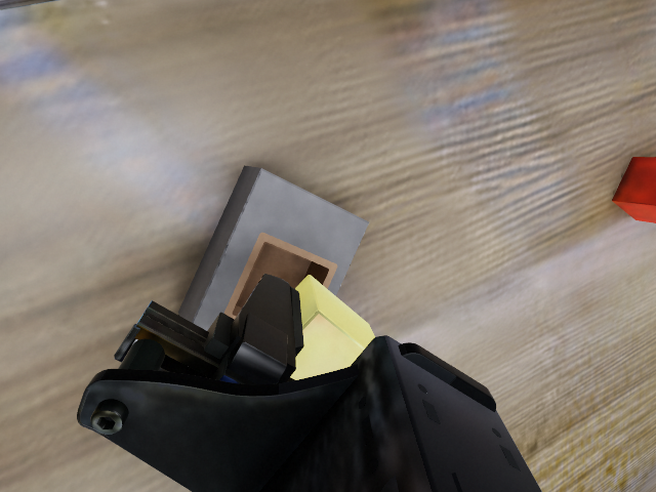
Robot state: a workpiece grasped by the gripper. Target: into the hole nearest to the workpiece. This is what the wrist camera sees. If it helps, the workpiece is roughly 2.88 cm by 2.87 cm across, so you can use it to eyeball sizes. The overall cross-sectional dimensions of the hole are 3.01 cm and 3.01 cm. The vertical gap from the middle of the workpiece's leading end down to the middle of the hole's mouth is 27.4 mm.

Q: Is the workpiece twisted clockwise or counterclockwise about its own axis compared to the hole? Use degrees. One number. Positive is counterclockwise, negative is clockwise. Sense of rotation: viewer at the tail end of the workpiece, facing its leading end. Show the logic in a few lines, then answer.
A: Across its leading end, its midline runs from (283, 359) to (340, 299)
Matched to the hole, that would run from (292, 364) to (331, 293)
So it's rolled about 15° clockwise
=> -15
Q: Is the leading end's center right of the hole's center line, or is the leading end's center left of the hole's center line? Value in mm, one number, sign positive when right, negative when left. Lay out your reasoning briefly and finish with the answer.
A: Leading end at (311, 329), hole at (282, 290)
Gap along the axis ≈ 27.4 mm
Pushed straight in, it lands at (284, 305)
Its miss has a component of 2.3 px right
Scale that way ≈ 2.46 px/mm
Offset = 2.3 / 2.46 = 0.9 mm
=> 0.9
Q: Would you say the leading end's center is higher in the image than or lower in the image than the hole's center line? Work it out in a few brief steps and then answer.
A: Leading end at (311, 329), hole at (282, 290)
Gap along the axis ≈ 27.4 mm
Pushed straight in, it lands at (284, 305)
Its miss has a component of 15.0 px down in the image
Scale that way ≈ 2.46 px/mm
Offset = 15.0 / 2.46 = 6.1 mm
=> Lower
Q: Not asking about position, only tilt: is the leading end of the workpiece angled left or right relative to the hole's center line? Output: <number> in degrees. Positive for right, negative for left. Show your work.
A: Leading end at (311, 329)
20 mm back along its center line: (317, 357)
If it were straight, that would be at (336, 352)
The difference has a component of 18.3 px left
At about 3.08 px/mm, that's 18.3 / 3.08 = 5.9 mm
Its tail end leans asin(5.9 / 20) = 17° that way, so its leading end points right
=> 17
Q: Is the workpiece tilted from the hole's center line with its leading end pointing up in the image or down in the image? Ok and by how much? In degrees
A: 3° up
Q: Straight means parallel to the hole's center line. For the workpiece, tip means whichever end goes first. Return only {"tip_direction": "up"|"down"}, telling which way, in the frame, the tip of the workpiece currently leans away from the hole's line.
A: {"tip_direction": "up"}
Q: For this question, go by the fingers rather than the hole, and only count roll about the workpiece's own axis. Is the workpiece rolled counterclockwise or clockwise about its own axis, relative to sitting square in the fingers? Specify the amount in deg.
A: 8° clockwise
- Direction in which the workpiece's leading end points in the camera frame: [-0.12, -0.26, 0.96]
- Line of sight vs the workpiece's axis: 25°
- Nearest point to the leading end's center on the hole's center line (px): (308, 312)
